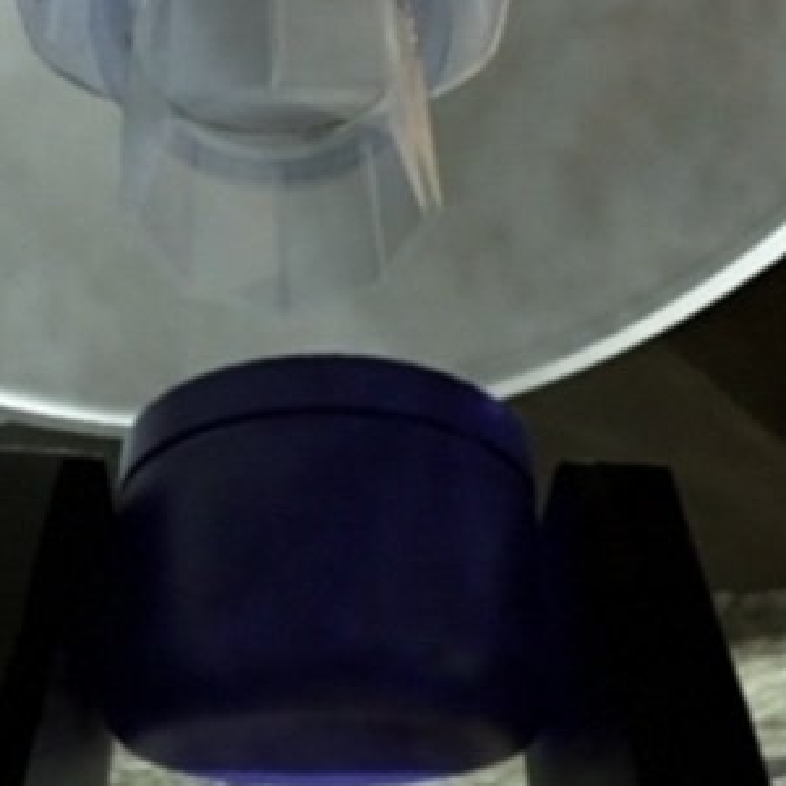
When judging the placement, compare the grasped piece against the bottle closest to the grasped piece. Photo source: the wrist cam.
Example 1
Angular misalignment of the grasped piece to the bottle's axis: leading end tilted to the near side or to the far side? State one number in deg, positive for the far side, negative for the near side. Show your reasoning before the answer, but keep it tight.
If it were straight, the grasped piece would be seen about 61° from end-on
It's seen about 61° from end-on
Its back end leans 61 - 61 = 0°
Answer: 0

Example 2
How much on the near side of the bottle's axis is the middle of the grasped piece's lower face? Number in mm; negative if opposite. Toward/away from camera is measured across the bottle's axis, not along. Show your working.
Leading end at [328, 475], bottle at [282, 217]
Gap along the axis ≈ 20.7 mm
Pushed straight on, it lands at [314, 268]
Its miss has a component of 52.4 px to the far side
Scale that way ≈ 8.34 px/mm
Offset = 52.4 / 8.34 = 6.3 mm
Answer: -6.3

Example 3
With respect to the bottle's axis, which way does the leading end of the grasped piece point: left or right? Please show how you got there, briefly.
Leading end at [328, 475]
20 mm back along its center line: [328, 727]
If it were straight, that would be at [345, 727]
The difference has a component of 17.1 px left
At about 14.38 px/mm, that's 17.1 / 14.38 = 1.2 mm
Its back end leans asin(1.2 / 20) = 3° that way, so its leading end points right
Answer: right

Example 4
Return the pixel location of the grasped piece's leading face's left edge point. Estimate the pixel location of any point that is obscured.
[126, 476]

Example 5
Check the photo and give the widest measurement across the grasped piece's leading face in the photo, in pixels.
409 px

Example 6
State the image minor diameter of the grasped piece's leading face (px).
204 px

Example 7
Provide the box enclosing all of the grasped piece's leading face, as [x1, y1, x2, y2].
[121, 353, 530, 558]

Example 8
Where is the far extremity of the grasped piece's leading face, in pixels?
[330, 558]

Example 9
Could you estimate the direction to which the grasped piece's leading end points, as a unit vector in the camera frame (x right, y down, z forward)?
[-0.01, -0.90, 0.43]

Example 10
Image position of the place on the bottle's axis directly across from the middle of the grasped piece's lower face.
[294, 435]

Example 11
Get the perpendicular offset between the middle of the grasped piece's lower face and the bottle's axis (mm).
6.7 mm
